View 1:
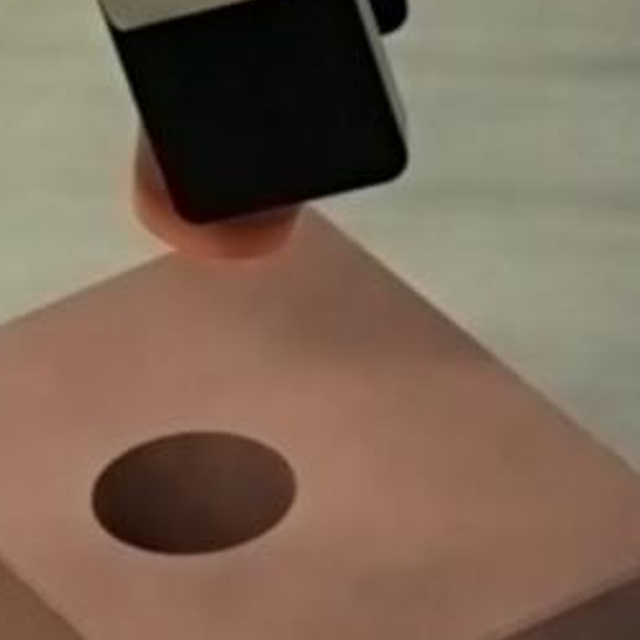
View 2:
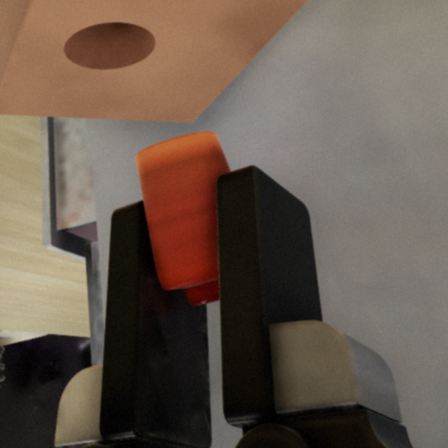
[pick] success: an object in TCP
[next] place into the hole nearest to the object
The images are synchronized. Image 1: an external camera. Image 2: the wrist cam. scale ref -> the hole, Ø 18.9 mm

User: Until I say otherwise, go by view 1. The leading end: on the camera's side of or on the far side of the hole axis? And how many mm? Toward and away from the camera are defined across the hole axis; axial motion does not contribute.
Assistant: Far side, 10 mm

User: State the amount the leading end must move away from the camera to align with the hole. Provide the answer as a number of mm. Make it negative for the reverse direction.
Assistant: -10

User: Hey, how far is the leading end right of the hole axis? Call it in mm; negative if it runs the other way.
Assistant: 4

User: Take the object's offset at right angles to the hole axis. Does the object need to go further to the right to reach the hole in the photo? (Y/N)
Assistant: N

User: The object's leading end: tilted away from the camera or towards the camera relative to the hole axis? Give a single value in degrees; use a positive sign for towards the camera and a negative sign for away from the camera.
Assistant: -1

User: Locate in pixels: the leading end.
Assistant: (213, 211)

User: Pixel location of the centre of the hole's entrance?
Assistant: (193, 492)

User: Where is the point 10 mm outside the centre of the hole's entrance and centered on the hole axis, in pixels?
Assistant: (185, 404)

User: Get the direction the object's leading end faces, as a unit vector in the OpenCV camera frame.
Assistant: [-0.17, 0.79, 0.59]

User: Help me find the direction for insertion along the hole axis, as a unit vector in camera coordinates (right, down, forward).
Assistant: [0.09, 0.80, 0.59]

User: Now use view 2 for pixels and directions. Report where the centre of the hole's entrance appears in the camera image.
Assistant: (110, 47)

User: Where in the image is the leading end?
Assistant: (175, 143)

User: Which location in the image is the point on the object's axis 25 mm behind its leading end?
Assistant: (214, 280)

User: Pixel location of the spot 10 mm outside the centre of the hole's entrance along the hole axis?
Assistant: (114, 90)

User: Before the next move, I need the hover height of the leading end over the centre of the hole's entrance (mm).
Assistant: 24 mm

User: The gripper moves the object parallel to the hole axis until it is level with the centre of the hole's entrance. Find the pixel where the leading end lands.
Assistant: (160, 34)

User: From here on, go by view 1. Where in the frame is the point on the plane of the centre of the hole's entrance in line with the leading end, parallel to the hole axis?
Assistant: (233, 424)
